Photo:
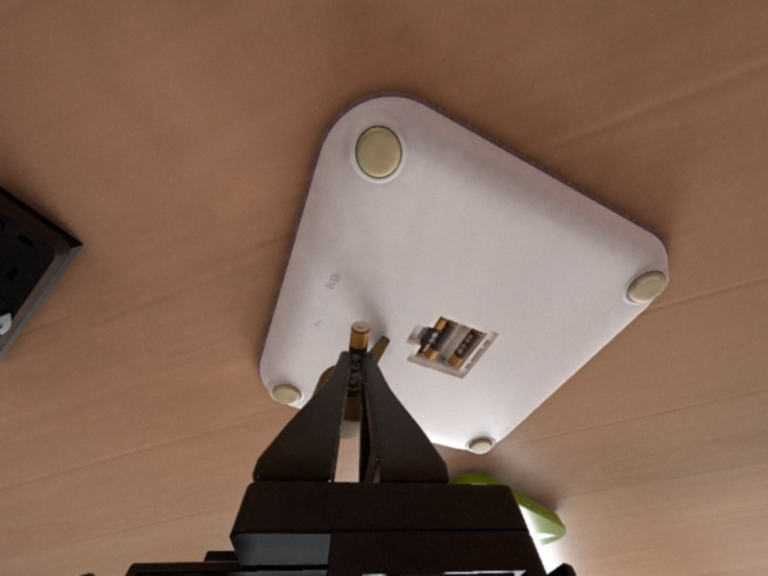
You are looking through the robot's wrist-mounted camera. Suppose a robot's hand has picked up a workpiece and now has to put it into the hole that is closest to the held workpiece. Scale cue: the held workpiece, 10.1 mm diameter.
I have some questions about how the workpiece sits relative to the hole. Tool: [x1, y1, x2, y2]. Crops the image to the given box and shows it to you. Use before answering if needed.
[310, 330, 410, 430]
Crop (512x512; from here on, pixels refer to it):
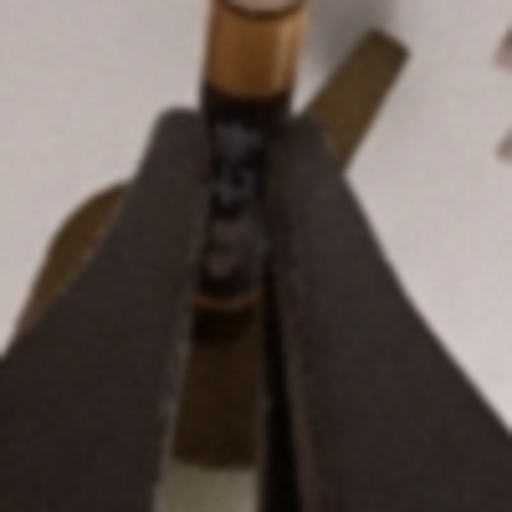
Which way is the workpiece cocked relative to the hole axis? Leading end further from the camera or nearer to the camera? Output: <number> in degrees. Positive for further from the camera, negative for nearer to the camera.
5
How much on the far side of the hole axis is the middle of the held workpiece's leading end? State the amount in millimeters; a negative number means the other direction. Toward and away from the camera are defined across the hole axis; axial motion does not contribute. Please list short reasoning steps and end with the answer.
Leading end at (222, 277), hole at (209, 304)
Gap along the axis ≈ 5.0 mm
Pushed straight in, it lands at (208, 305)
Its miss has a component of 1.4 px nearer to the camera
Scale that way ≈ 6.74 px/mm
Offset = 1.4 / 6.74 = 0.2 mm
Final answer: -0.2
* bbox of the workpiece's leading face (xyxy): [179, 244, 264, 313]
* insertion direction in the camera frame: [-0.39, 0.81, 0.43]
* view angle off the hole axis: 42°
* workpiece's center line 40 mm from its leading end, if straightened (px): (351, 29)
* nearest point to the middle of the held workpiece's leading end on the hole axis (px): (223, 277)
